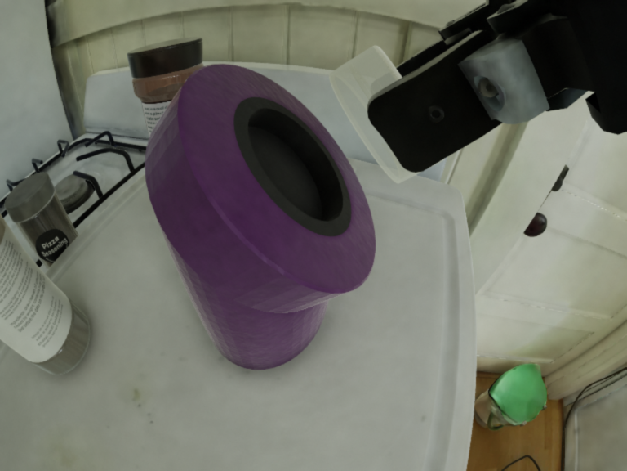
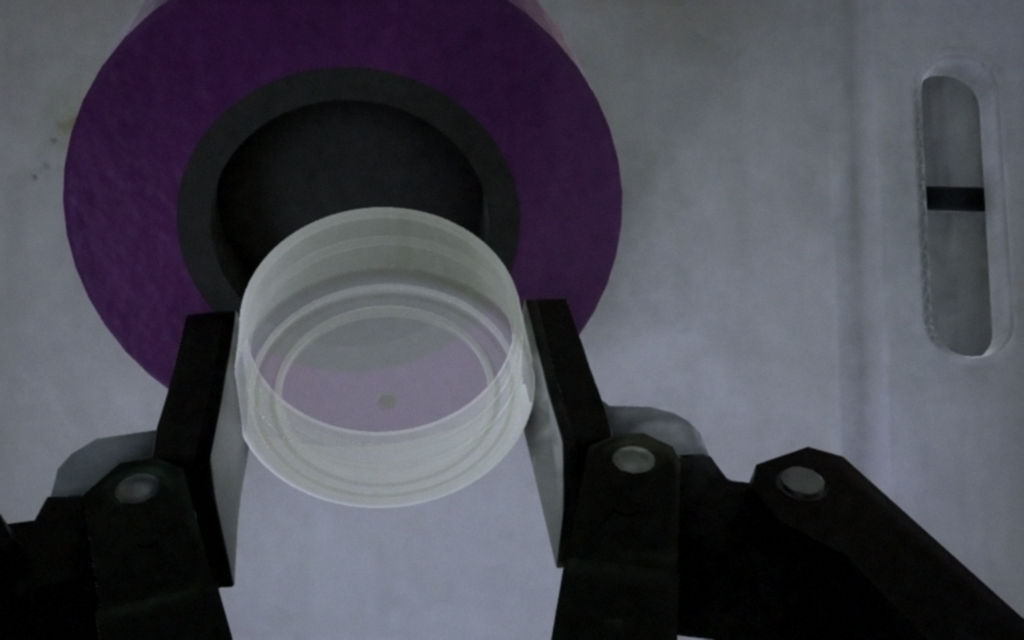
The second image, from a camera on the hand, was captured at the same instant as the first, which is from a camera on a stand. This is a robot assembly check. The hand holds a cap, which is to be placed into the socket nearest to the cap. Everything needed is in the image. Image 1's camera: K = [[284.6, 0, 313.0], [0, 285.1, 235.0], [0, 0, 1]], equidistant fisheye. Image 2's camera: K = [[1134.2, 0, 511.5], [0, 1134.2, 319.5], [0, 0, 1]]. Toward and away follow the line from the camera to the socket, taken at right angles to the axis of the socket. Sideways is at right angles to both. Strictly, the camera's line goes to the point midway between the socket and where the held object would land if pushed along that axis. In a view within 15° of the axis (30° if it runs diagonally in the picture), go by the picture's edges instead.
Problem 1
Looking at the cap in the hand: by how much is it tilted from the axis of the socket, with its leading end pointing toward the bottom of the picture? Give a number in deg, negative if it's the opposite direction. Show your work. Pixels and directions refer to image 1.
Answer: Leading end at (367, 126)
10 mm back along its center line: (393, 111)
If it were straight, that would be at (392, 110)
The difference has a component of 1.7 px toward the bottom of the picture
At about 3.03 px/mm, that's 1.7 / 3.03 = 0.6 mm
Its rear end leans asin(0.6 / 10) = 3° that way, so its leading end points toward the top of the picture
So: -3
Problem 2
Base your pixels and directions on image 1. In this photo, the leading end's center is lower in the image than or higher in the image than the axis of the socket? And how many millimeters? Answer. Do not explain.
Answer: 3.6 mm lower
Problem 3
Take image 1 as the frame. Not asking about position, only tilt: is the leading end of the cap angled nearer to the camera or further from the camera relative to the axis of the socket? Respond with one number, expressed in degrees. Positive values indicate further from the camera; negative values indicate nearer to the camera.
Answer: -1
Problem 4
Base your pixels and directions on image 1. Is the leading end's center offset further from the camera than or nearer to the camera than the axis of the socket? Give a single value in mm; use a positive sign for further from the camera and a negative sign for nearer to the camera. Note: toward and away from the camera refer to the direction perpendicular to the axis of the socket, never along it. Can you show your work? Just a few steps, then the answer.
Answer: Image 1: leading end at (367, 126), socket at (301, 160)
Image 2: leading end at (382, 329), socket at (351, 230)
Let g be the gap along the axis, d the offset away from image 1's camera, and s the offset downward in image 1
s ≈ 3.6 mm
In image 1 it looks 25.2 mm out along the axis: 0.91 g + 0.42 d - 0.01 s = 25.2
In image 2 it looks 5.1 mm across the axis (right is positive): 1.0 d - 0.1 s = 5.1
Solving: g = 25.2 mm, d = 5.5 mm
So: 5.5
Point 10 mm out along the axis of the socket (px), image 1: (322, 144)
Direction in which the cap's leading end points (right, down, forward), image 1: [-0.78, 0.39, 0.49]
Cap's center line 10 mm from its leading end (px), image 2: (384, 367)
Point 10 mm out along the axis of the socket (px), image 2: (351, 258)
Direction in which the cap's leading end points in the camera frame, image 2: [-0.12, -0.57, 0.81]
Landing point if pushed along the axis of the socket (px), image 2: (380, 252)
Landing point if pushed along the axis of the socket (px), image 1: (312, 165)
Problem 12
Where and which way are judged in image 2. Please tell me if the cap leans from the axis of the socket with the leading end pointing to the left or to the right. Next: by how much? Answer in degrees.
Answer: 1° left
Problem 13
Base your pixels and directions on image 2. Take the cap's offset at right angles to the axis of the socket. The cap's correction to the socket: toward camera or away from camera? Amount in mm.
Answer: Toward camera, 4.3 mm.
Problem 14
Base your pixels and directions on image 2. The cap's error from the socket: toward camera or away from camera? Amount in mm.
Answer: Away from camera, 4.3 mm.
